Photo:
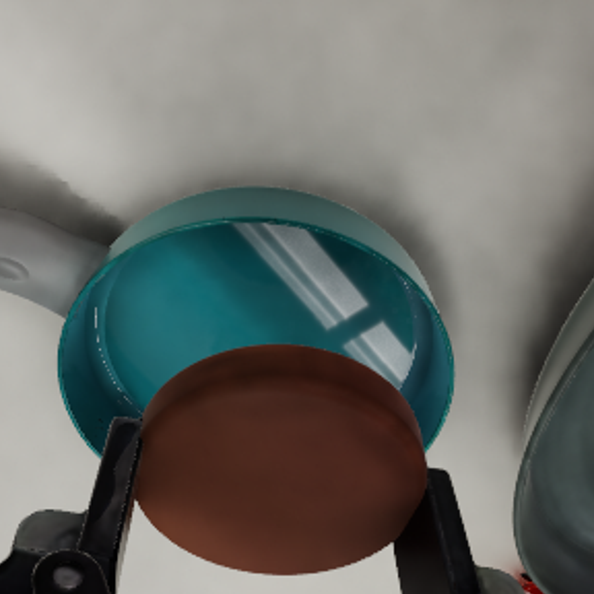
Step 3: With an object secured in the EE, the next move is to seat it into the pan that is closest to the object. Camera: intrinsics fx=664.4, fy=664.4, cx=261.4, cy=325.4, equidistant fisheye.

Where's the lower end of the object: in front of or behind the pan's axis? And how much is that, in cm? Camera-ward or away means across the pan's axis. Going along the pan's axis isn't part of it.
In front, 1.64 cm
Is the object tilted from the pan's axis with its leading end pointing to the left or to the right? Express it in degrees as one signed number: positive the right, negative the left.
0
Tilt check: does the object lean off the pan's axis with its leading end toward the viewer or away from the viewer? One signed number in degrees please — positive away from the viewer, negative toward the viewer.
0
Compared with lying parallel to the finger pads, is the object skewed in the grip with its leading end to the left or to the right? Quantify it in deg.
Right, 1°
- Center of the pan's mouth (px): (253, 399)
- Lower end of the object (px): (281, 452)
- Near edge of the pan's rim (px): (258, 222)
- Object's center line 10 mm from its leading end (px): (280, 486)
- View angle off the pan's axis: 43°
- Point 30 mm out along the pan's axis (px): (247, 480)
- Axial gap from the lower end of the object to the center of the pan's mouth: 3.52 cm
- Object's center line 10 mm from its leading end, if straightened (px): (280, 486)
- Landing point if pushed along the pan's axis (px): (283, 355)
